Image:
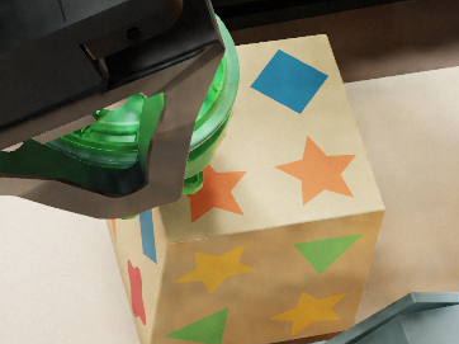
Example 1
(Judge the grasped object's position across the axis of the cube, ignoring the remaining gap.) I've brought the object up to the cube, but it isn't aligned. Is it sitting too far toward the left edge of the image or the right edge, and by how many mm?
The left edge, 30.0 mm

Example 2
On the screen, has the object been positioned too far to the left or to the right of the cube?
It has been positioned too far to the left.

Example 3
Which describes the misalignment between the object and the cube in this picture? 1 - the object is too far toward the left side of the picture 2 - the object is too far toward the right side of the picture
1

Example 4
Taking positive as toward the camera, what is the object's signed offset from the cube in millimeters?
+14.9 mm

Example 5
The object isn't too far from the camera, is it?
No, it isn't.

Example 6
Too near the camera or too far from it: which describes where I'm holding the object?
Too near the camera.
